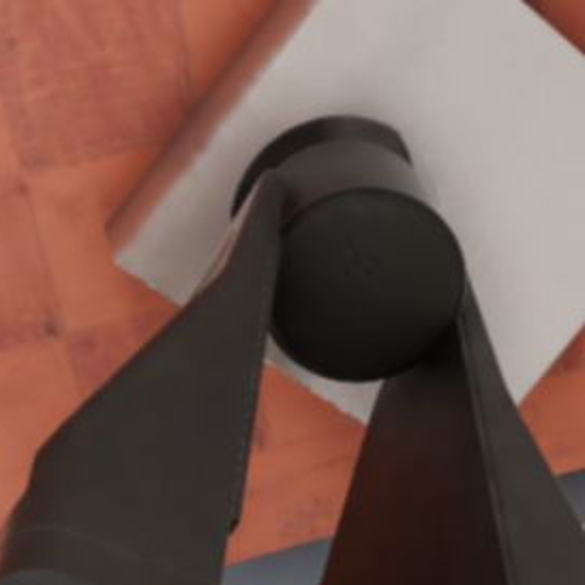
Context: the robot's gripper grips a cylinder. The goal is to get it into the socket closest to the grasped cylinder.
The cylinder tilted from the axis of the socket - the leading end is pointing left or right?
right

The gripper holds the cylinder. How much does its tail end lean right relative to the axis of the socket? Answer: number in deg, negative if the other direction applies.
-6.6

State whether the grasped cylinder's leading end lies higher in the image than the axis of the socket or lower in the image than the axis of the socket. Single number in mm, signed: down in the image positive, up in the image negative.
0.1

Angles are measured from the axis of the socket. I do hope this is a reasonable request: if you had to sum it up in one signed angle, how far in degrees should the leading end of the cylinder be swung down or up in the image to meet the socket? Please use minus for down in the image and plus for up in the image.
-2.1°

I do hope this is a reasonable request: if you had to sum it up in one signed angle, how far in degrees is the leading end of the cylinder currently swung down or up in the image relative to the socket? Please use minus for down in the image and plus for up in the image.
+2.1°
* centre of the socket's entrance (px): (336, 220)
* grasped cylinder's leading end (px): (342, 230)
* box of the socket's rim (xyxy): [231, 115, 438, 320]
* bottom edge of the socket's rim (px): (338, 319)
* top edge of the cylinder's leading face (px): (341, 139)
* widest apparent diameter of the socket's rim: 215 px
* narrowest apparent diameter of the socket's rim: 197 px
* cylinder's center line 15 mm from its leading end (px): (356, 267)
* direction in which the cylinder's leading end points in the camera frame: [-0.15, -0.40, 0.90]
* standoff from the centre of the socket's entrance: 4.5 mm
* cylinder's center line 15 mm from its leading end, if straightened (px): (367, 262)
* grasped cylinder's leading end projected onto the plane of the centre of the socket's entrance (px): (335, 221)
